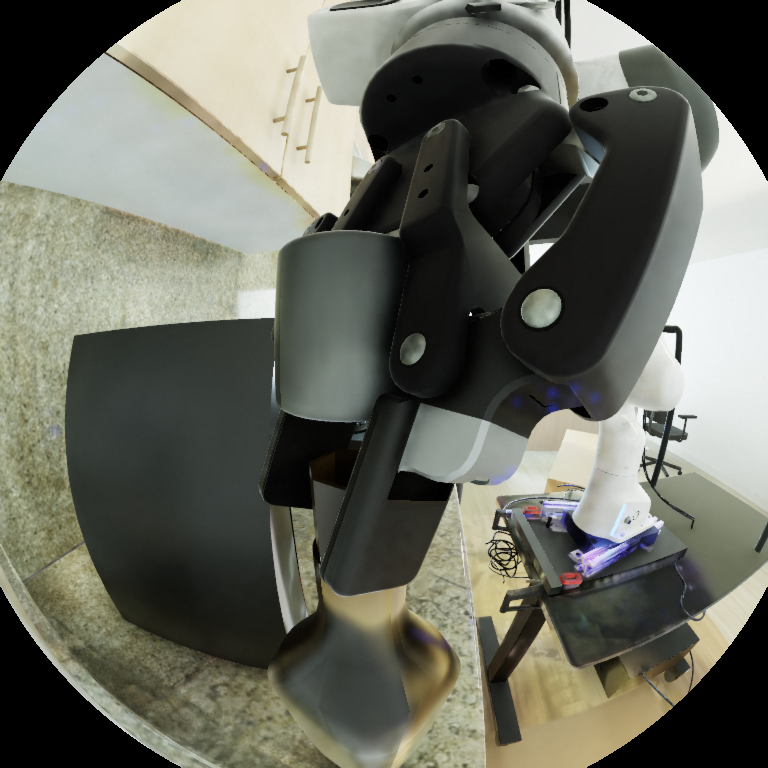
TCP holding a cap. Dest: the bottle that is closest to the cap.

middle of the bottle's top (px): (359, 466)
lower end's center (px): (347, 404)
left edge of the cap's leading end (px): (278, 403)
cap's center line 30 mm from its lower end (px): (350, 265)
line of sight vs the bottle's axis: 65°
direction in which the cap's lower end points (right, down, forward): [-0.02, 0.99, 0.15]
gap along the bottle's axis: 16.4 mm
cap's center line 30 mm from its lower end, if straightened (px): (350, 265)
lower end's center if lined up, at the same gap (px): (359, 400)
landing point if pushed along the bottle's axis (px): (348, 472)
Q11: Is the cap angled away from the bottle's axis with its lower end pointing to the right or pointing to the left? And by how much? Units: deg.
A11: 0°
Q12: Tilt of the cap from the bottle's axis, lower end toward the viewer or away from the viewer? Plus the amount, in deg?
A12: toward, 1°
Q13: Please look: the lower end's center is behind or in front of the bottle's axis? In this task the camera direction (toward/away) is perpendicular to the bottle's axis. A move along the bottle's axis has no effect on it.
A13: in front
